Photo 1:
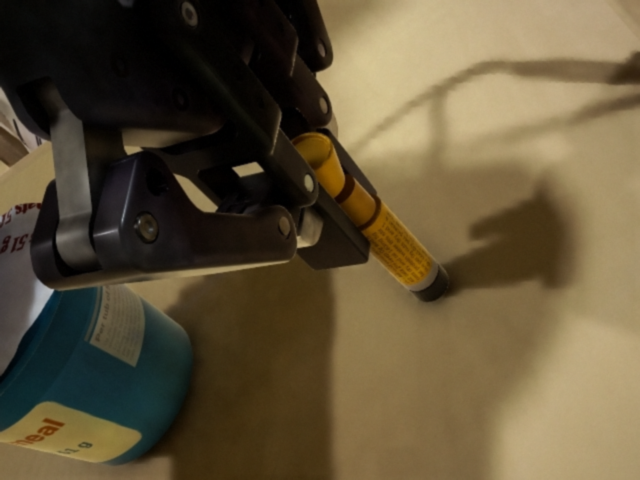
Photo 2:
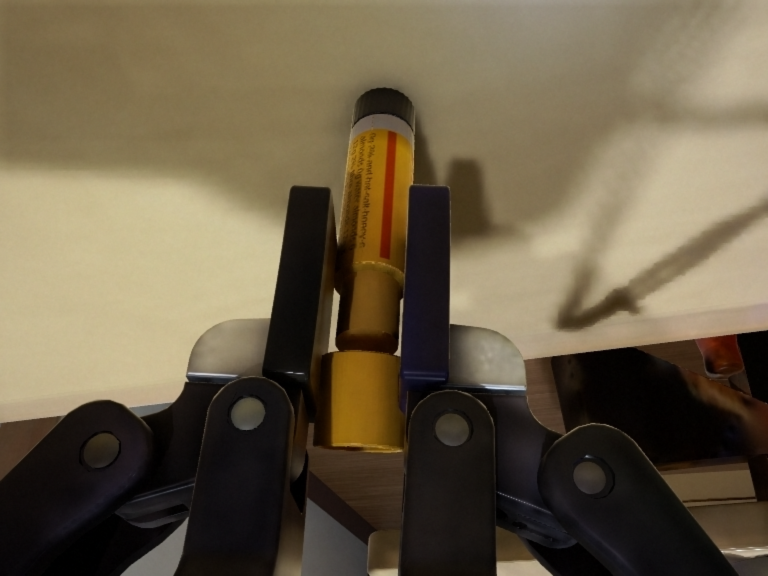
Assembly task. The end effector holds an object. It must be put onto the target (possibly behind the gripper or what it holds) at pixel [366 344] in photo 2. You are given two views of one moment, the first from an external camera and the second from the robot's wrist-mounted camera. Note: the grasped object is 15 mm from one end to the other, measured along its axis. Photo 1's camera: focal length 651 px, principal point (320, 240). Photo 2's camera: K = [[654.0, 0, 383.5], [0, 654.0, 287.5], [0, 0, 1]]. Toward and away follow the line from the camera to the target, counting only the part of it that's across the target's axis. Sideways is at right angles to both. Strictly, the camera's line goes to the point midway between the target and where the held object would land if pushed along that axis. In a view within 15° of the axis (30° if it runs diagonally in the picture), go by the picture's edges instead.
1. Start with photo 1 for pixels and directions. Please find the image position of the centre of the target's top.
(338, 189)

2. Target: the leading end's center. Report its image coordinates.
(320, 183)

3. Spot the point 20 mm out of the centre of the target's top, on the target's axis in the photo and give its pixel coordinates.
(301, 151)

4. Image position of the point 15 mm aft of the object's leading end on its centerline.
(307, 152)

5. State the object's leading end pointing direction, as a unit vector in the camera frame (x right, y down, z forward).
[0.26, 0.53, 0.80]

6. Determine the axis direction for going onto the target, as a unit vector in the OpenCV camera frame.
[0.55, 0.50, 0.67]

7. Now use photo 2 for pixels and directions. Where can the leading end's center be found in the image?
(363, 358)

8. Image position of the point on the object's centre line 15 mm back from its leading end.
(358, 447)

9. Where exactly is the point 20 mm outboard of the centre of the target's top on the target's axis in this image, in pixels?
(359, 449)

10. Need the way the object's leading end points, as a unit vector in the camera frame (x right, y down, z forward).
[0.04, -0.96, 0.29]

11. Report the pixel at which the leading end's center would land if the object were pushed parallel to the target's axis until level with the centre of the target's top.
(365, 334)

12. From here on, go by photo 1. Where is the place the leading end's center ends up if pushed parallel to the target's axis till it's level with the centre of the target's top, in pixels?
(329, 192)

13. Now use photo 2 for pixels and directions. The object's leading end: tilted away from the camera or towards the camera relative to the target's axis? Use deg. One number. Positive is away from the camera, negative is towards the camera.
-18.6

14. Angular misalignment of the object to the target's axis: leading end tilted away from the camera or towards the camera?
Towards

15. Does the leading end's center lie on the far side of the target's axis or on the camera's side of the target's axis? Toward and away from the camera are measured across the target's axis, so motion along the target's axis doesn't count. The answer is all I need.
Camera's side

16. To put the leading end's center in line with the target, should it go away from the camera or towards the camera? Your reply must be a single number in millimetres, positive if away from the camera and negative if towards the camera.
3

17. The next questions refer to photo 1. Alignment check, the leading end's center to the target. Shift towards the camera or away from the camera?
Towards

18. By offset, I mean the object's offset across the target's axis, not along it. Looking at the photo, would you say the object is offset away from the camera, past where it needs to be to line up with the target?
Yes
